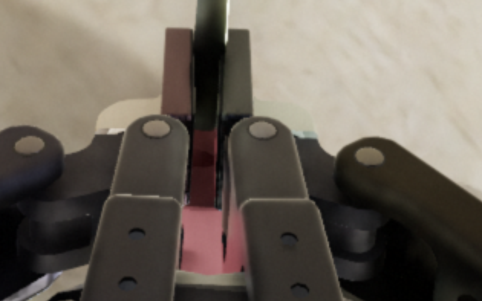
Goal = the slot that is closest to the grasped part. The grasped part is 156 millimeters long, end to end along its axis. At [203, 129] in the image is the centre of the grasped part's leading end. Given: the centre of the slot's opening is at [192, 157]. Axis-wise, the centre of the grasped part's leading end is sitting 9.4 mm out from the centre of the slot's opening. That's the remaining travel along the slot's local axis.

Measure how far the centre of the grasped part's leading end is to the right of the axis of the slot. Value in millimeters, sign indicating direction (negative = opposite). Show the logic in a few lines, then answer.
Leading end at [203, 129], slot at [192, 157]
Gap along the axis ≈ 9.4 mm
Pushed straight in, it lands at [201, 163]
Its miss has a component of 9.5 px to the right
Scale that way ≈ 4.35 px/mm
Offset = 9.5 / 4.35 = 2.2 mm
Answer: 2.2

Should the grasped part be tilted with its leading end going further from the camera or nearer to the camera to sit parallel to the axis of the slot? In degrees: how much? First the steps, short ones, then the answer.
If it were straight, the grasped part would be seen about 51° from end-on
It's seen about 57° from end-on
Its tail end leans 57 - 51 = 6° further from the camera, so its leading end points nearer to the camera
Answer: 6 degrees further
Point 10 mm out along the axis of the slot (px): [194, 122]
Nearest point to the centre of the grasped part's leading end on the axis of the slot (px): [194, 124]
